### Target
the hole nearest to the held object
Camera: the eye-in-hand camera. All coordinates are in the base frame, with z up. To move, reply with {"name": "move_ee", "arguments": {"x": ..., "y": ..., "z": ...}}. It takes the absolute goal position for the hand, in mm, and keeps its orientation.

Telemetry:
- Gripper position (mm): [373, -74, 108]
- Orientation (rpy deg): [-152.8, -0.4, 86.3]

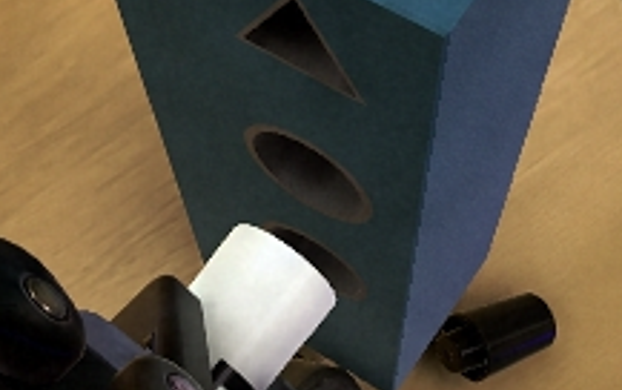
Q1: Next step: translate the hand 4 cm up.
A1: {"name": "move_ee", "arguments": {"x": 373, "y": -74, "z": 148}}
